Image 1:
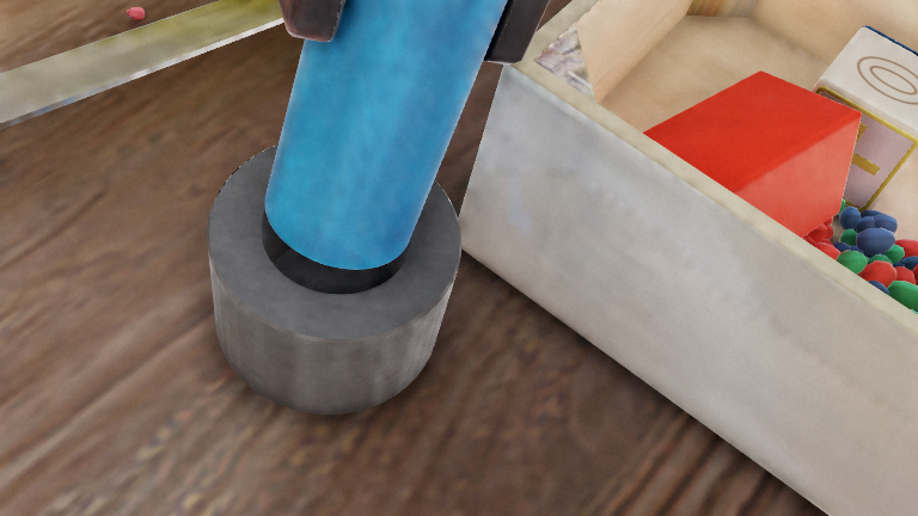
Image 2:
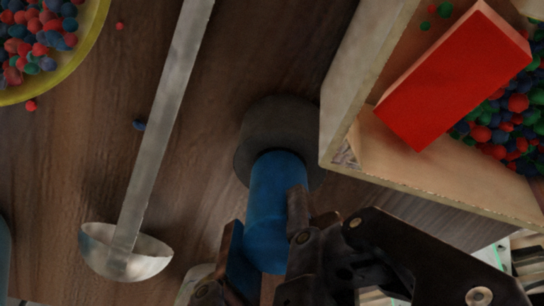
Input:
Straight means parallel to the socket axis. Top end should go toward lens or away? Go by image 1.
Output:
toward
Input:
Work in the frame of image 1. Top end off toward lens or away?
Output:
away
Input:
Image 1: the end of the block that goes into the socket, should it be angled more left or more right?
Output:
right
